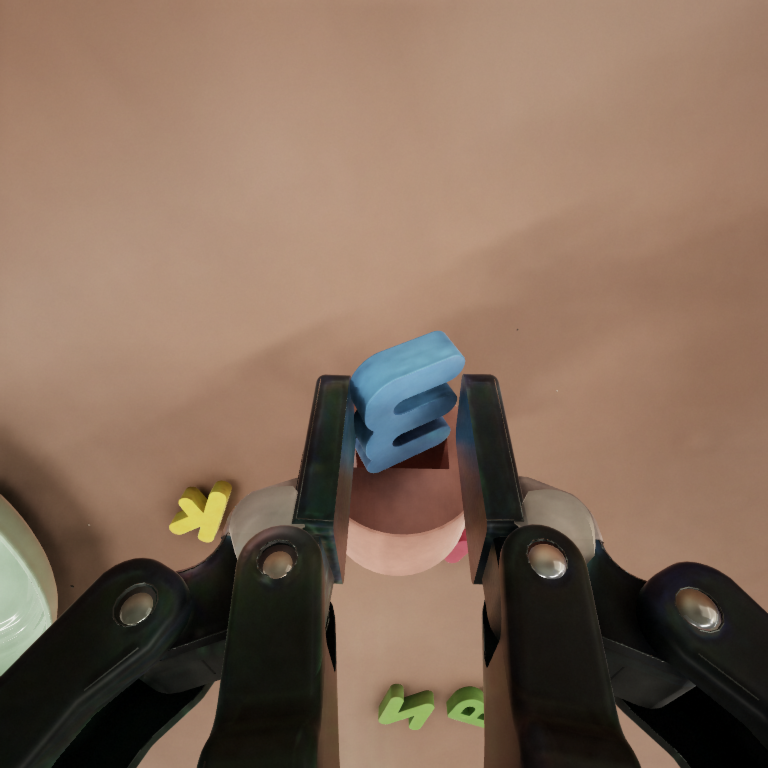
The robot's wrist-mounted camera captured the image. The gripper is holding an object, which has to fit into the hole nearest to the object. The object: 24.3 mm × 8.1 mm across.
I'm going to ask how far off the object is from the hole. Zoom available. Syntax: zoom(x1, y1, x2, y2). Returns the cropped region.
zoom(310, 320, 480, 490)
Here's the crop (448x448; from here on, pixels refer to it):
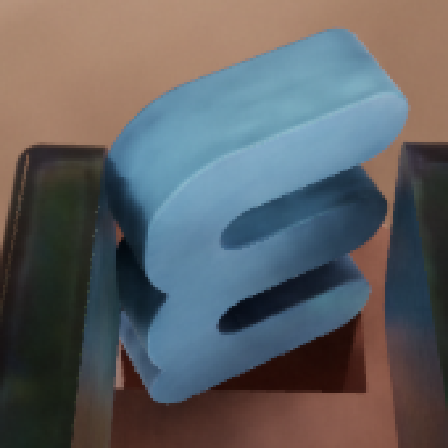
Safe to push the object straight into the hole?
No. Twist the object 27.6° clockwise, as seen from its rear end. Shift the object 0.6 mm to the far side. Then push it straight in.
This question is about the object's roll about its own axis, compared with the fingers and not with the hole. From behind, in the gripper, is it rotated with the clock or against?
against
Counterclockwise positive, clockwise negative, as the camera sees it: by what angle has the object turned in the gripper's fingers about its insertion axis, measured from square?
27.3°
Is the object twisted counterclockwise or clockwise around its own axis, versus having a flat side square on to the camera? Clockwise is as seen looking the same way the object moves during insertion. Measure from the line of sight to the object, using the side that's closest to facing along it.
Counterclockwise
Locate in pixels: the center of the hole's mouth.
(239, 347)
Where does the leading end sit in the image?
(240, 335)
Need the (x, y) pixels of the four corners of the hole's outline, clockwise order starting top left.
(116, 304), (361, 309), (367, 393), (111, 388)
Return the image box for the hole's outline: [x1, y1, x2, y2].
[111, 304, 367, 393]
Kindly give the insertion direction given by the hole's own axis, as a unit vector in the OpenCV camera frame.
[-0.01, 0.61, 0.80]
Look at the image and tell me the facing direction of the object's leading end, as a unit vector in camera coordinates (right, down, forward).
[-0.01, 0.61, 0.79]
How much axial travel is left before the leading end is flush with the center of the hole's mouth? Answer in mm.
3.8 mm
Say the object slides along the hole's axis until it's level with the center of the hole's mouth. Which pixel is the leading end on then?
(239, 353)
